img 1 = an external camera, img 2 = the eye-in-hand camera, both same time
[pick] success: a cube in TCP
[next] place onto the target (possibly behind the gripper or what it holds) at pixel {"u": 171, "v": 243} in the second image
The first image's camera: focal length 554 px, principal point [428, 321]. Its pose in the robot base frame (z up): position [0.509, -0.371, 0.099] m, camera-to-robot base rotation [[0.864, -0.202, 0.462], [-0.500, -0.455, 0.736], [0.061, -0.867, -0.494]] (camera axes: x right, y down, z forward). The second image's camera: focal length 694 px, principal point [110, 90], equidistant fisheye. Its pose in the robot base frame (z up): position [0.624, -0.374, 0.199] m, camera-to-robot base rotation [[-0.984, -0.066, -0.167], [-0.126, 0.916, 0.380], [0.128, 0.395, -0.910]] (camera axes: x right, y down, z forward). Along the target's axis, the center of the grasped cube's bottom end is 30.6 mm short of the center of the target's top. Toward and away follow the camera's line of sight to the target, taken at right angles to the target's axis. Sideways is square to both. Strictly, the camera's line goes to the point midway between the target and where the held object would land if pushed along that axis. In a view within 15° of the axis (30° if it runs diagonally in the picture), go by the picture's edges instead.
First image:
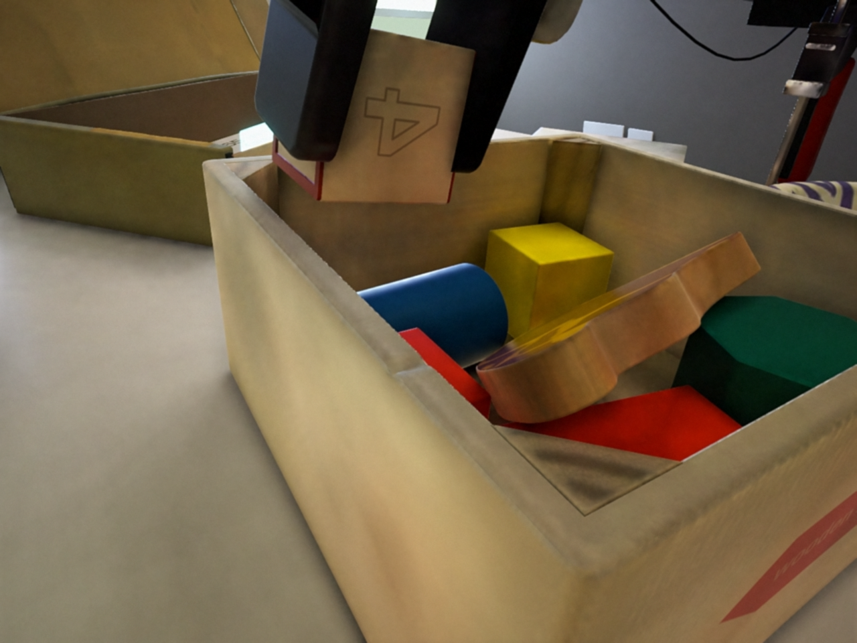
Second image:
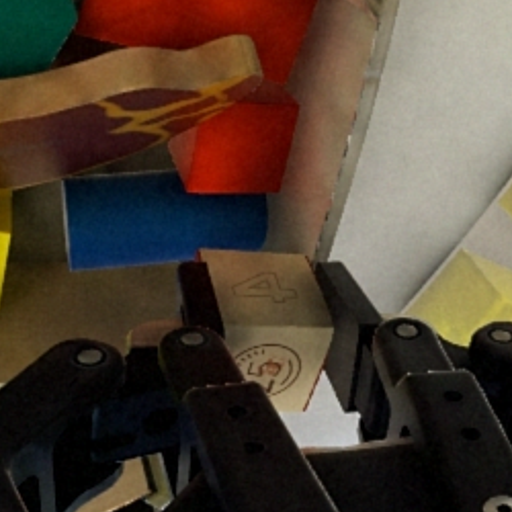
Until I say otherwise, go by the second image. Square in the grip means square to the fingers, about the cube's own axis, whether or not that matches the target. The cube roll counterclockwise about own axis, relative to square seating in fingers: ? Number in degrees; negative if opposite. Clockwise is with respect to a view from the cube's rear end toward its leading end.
-6.9

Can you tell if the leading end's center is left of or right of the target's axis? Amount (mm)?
12.9 mm right

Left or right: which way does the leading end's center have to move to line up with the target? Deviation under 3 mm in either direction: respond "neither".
Left

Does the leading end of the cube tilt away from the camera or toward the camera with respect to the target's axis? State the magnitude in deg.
4.6° away

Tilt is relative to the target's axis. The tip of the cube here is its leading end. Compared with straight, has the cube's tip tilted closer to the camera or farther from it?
Farther from the camera.

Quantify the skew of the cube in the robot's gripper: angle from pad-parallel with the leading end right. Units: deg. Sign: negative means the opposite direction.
-1.5

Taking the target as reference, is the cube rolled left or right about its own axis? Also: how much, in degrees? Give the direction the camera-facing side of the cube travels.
6.9° right

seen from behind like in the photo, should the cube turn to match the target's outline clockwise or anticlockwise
anticlockwise

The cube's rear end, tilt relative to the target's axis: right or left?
Left

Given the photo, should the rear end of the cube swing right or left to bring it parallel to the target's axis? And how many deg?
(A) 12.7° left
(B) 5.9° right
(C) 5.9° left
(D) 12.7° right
B
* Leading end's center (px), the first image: [358, 182]
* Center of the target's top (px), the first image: [392, 290]
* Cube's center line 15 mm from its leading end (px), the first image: [368, 109]
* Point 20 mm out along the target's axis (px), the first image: [395, 216]
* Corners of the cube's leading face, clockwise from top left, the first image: [270, 160], [388, 167], [450, 205], [317, 202]
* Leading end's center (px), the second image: [241, 294]
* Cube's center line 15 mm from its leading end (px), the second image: [250, 331]
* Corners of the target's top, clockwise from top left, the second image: [68, 236], [270, 218], [266, 248], [69, 266]
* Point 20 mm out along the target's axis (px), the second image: [186, 285]
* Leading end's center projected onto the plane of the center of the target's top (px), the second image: [212, 230]
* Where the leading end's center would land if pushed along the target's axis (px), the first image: [358, 308]

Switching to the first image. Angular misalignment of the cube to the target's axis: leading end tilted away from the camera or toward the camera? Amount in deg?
2.1° toward

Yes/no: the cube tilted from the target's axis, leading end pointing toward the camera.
Yes
